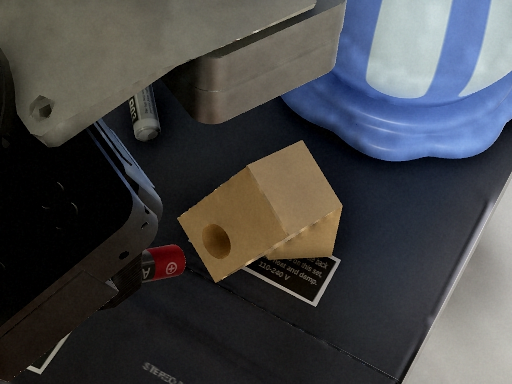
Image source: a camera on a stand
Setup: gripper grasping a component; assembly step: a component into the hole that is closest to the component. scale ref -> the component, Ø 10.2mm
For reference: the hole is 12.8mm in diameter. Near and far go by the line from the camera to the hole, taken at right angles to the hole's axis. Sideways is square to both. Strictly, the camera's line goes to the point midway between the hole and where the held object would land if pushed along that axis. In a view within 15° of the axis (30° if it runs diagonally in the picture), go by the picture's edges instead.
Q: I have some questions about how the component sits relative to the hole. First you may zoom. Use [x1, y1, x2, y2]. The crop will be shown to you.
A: [120, 180, 270, 330]
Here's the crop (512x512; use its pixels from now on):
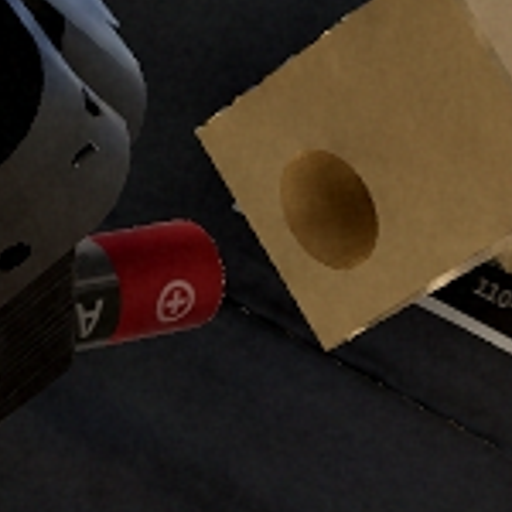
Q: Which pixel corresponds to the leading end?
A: (202, 270)
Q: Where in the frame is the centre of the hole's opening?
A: (328, 209)
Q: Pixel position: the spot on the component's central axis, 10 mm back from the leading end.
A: (119, 286)
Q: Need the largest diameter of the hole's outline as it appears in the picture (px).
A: 129
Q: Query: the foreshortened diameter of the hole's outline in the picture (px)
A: 87
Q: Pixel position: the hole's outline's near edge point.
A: (368, 189)
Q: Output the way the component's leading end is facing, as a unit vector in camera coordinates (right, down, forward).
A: [0.72, -0.10, 0.68]
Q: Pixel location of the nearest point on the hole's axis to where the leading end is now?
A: (201, 276)
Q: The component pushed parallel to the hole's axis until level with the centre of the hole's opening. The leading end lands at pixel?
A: (329, 204)
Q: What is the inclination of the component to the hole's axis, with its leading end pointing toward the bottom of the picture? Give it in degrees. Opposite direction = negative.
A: 13
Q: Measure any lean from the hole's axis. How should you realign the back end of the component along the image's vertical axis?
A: Tilt it down
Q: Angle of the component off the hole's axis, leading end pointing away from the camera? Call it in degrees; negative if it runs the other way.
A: -1
